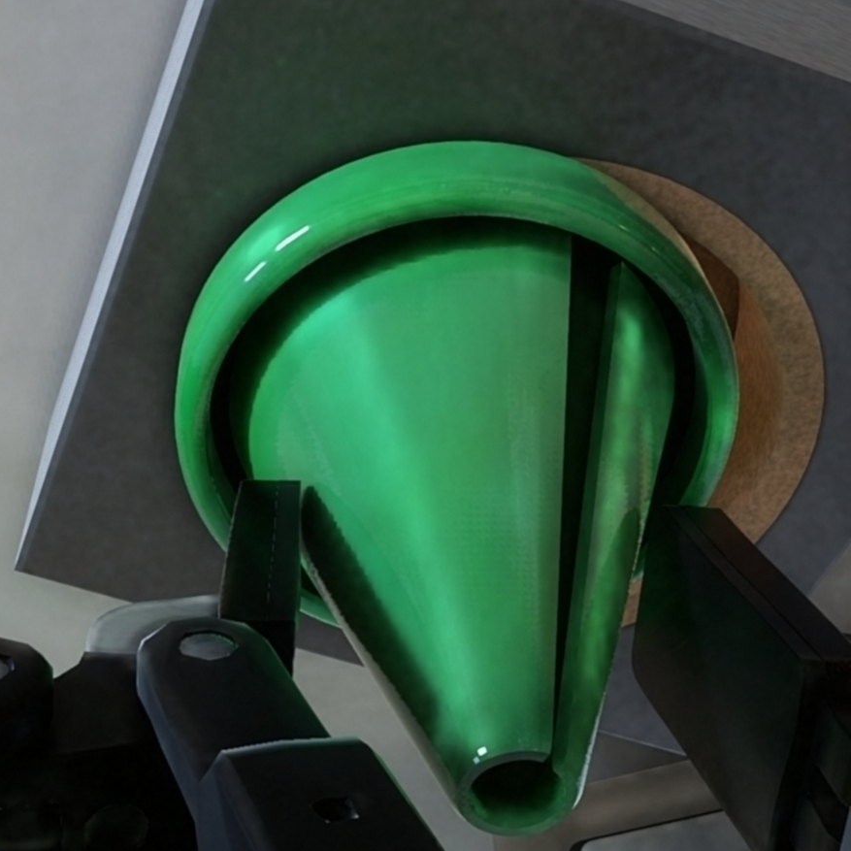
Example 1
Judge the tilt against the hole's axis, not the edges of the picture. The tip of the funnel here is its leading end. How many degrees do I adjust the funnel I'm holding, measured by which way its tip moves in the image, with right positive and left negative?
2°
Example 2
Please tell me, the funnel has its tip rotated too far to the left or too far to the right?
Too far to the left.
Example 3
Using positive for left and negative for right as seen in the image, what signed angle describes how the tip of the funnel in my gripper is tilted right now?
2°
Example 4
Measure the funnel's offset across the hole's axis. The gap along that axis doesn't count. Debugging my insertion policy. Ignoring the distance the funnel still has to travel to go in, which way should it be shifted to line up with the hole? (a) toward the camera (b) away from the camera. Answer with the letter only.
b
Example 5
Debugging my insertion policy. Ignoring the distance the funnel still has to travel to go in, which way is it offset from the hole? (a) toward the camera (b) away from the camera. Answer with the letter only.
a
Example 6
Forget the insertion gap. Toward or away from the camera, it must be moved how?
Away from the camera
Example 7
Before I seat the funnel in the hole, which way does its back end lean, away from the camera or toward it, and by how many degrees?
Toward the camera, by 2 degrees.
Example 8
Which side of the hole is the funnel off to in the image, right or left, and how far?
Left, 7.3 mm
